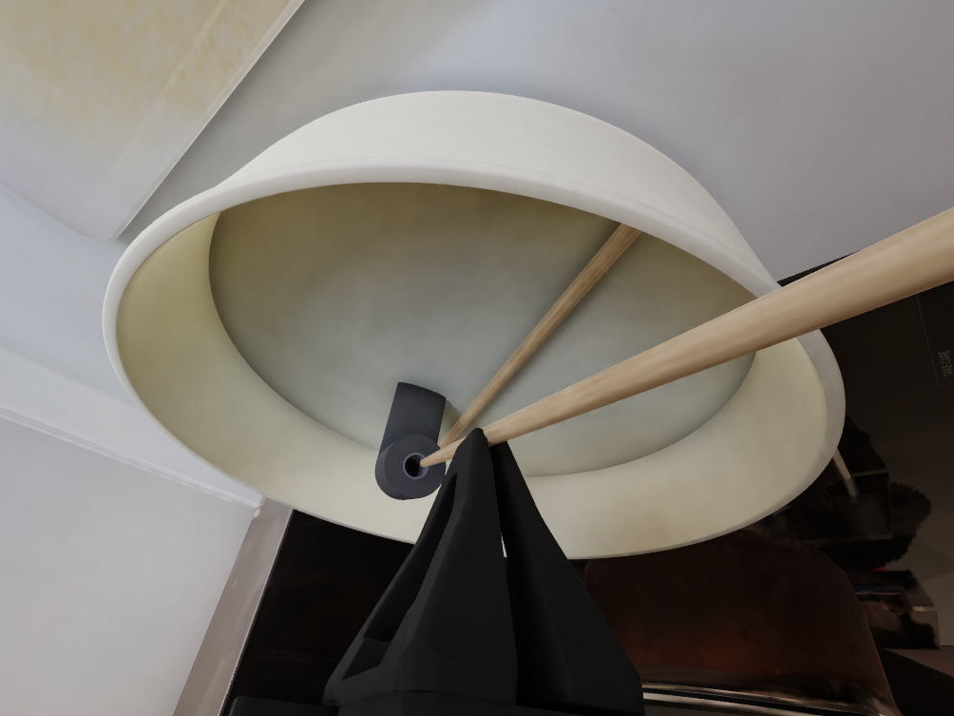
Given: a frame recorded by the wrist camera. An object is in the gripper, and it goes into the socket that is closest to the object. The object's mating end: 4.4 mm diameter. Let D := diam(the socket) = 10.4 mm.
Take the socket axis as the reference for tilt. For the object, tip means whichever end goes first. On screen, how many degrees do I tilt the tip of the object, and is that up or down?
2°, up
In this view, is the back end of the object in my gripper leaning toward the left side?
No
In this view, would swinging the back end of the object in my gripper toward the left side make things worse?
No
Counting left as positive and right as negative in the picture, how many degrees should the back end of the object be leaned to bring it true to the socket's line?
4°
